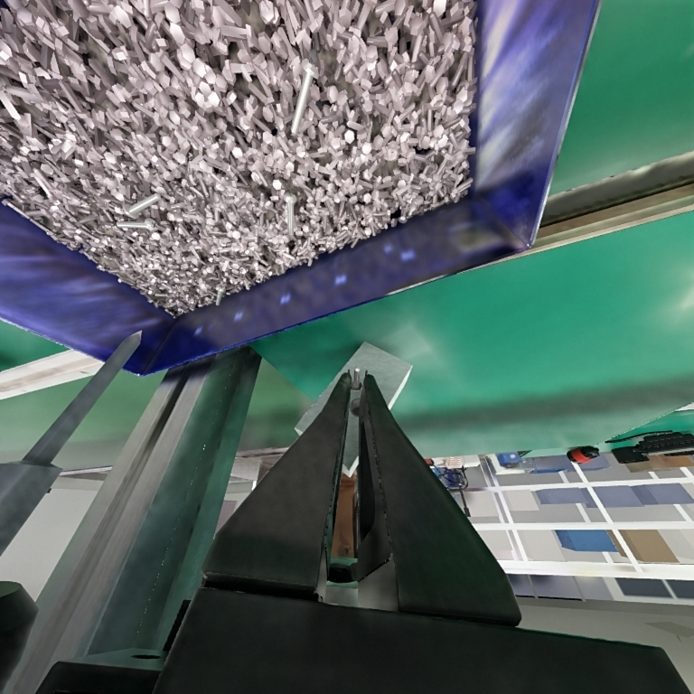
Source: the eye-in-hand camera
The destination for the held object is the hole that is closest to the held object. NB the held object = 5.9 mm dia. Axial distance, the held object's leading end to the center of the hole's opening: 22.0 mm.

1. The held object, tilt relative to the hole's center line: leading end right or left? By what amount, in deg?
left, 1°
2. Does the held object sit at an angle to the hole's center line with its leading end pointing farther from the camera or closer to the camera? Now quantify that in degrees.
0°
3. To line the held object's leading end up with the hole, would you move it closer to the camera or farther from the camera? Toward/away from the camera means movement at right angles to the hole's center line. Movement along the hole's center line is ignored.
closer
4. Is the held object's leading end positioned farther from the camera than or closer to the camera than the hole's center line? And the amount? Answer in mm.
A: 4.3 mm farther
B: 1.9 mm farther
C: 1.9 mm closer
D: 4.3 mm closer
B
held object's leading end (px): [356, 387]
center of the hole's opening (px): [359, 407]
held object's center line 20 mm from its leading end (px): [357, 367]
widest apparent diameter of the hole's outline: 17 px
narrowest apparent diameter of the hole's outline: 16 px
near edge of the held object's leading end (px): [355, 392]
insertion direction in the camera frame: [0.02, 0.61, 0.79]
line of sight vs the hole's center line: 22°
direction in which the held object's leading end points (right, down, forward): [0.01, 0.60, 0.80]
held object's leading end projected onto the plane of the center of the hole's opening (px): [355, 404]
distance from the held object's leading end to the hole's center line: 3.0 mm
